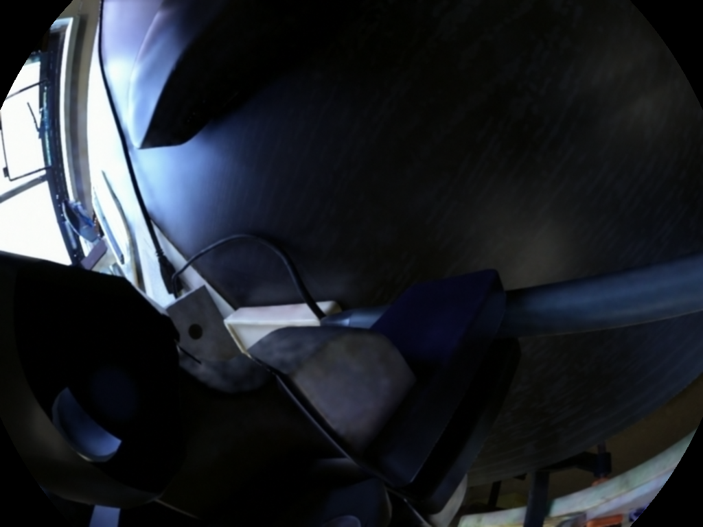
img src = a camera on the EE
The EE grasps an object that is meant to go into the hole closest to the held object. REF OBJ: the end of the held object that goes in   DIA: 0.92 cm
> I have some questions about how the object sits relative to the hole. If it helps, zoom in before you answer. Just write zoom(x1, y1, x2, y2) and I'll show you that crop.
zoom(110, 140, 470, 500)
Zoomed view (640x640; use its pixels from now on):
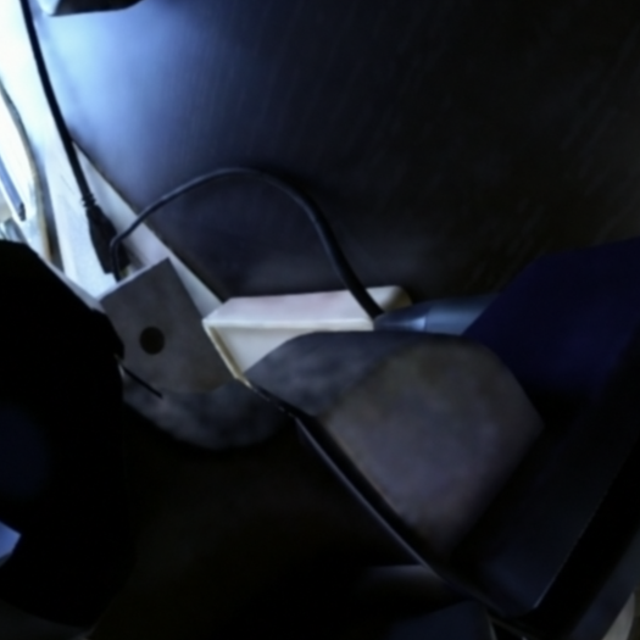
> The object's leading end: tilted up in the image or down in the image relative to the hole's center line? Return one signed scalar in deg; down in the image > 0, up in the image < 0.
-3
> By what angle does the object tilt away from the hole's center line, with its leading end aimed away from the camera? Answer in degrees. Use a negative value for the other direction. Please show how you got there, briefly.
If it were straight, the object would be seen about 46° from end-on
It's seen about 31° from end-on
Its rear end leans 46 - 31 = 15° toward the camera, so its leading end points away from the camera
=> 15
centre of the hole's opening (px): [152, 340]
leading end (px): [380, 325]
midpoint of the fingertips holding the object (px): [636, 313]
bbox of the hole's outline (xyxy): [139, 326, 164, 354]
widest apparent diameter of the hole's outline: 28 px
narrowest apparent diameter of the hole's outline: 25 px
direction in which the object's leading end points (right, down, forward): [-0.60, 0.19, 0.78]
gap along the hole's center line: 143.5 mm
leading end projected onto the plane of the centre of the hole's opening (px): [152, 339]
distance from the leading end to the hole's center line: 0.5 mm
